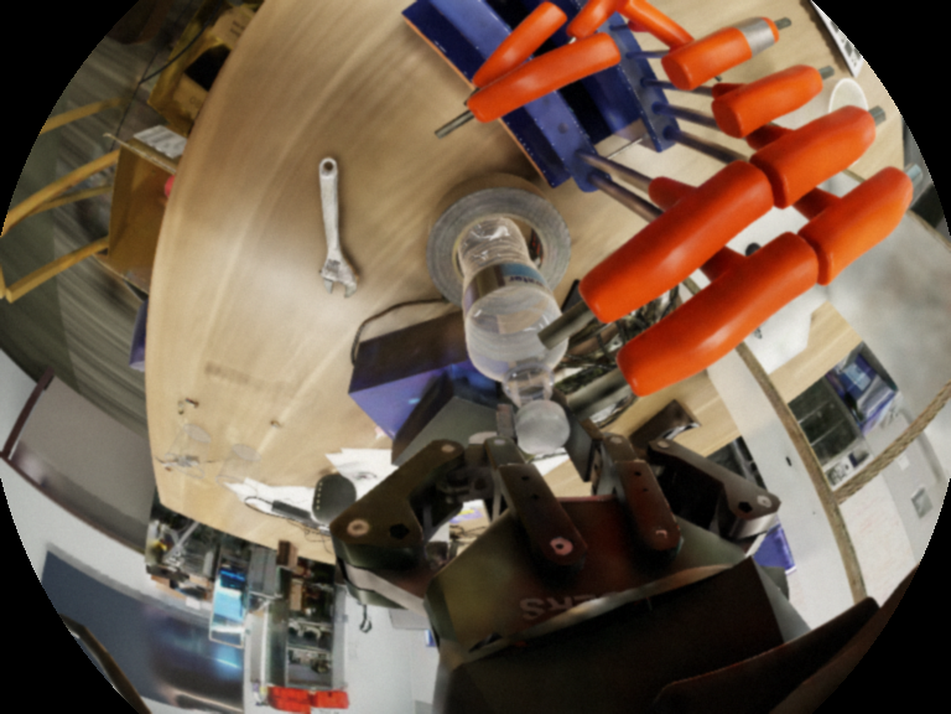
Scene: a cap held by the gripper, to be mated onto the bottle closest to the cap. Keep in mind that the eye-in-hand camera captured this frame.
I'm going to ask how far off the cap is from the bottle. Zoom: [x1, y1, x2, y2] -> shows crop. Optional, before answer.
[470, 350, 600, 480]
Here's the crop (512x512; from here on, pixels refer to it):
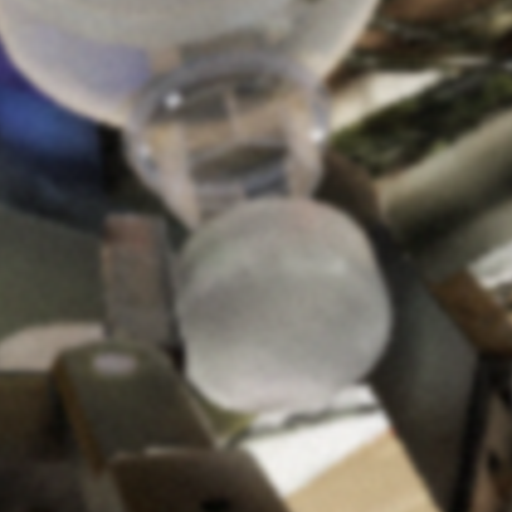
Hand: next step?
Swing the cap's rear end 16° away from the viewer, pivoting on its leading end. Shift the cap 2.8 mm away from the viewer. Then push it straight on.
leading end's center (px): [270, 283]
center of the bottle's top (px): [244, 187]
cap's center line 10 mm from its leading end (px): [282, 337]
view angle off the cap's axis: 42°
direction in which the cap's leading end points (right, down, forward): [0.00, -0.49, 0.87]
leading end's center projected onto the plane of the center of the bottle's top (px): [245, 173]
